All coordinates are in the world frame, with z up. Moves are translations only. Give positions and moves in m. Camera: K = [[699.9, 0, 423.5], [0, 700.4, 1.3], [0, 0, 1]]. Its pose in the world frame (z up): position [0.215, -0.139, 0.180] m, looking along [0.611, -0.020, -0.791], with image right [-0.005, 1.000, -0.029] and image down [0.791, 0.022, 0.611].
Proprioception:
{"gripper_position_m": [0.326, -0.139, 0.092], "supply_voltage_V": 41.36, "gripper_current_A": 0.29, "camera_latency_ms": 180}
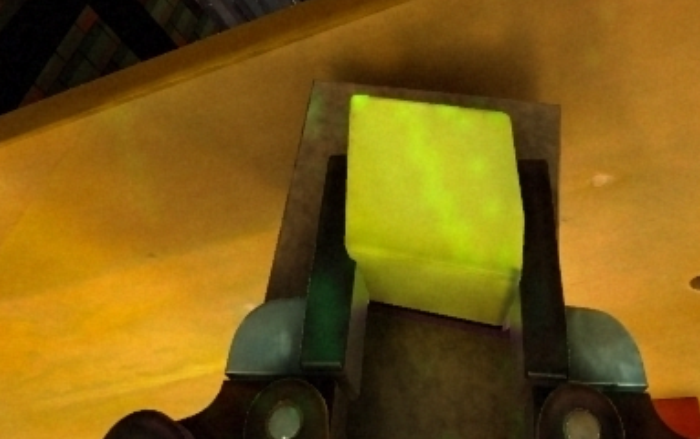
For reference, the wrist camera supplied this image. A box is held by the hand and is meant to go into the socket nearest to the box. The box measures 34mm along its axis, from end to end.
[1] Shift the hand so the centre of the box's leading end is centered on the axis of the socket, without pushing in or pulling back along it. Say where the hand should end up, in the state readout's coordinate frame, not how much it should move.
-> [0.326, -0.138, 0.092]
